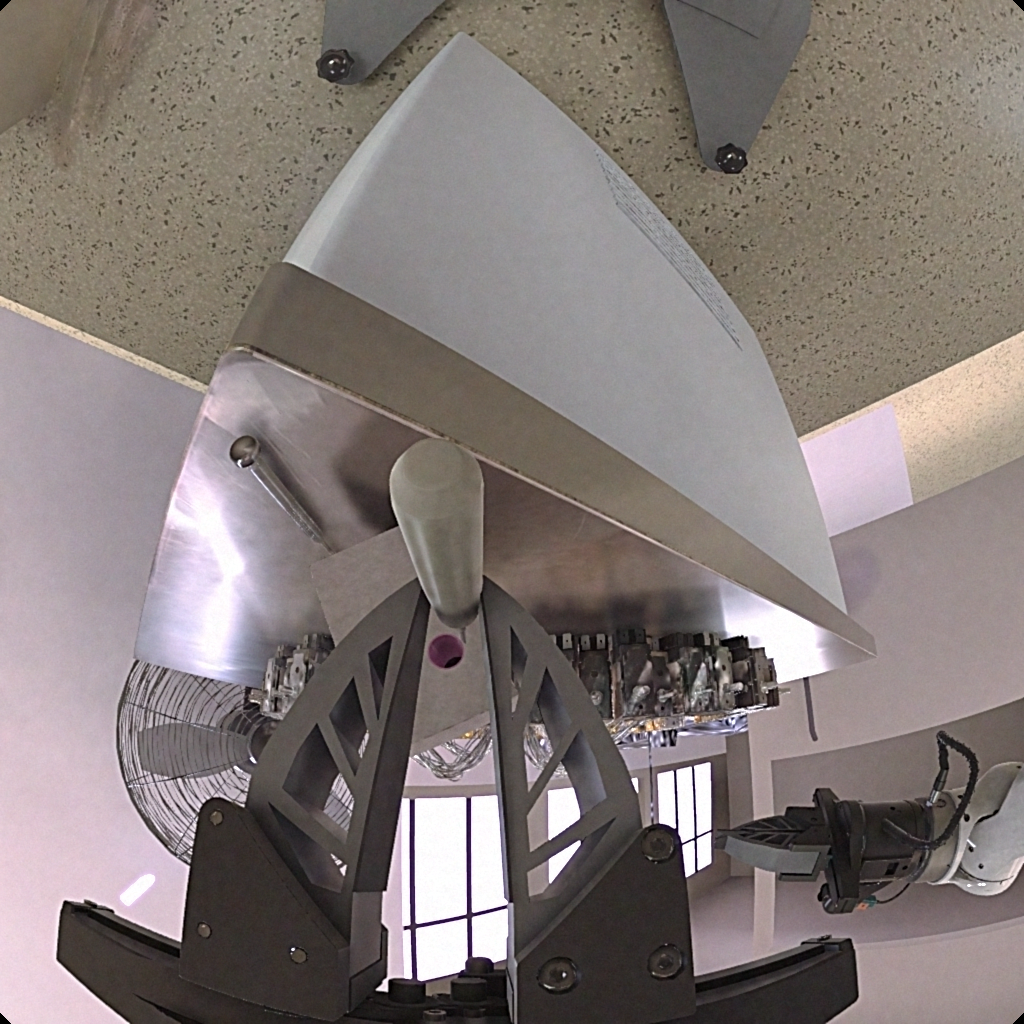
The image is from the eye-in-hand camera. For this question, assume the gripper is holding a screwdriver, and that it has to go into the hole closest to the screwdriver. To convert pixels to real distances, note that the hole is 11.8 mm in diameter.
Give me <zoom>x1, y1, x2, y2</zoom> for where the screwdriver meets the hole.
<zoom>410, 570, 540, 700</zoom>
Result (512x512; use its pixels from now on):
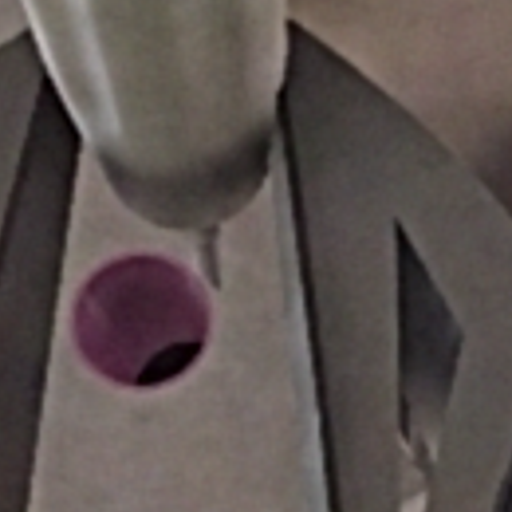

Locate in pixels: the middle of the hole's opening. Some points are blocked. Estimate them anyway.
[140, 320]

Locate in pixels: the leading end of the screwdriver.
[211, 283]

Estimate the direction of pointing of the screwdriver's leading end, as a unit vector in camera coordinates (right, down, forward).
[-0.05, 0.48, 0.88]

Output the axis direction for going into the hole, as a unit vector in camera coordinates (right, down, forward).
[0.00, 0.47, 0.89]

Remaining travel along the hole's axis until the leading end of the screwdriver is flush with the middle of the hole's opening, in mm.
Hard to tell from nearly end-on: probably 5 to 23 mm. A side view would settle it.

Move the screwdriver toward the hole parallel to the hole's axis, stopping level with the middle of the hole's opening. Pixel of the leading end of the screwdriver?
[228, 321]

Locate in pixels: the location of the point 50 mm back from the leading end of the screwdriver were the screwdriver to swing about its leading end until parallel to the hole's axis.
[127, 86]

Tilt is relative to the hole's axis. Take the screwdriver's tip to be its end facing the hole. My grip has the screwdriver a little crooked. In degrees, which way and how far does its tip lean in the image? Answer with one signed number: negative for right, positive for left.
3°

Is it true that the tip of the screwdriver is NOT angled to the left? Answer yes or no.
no
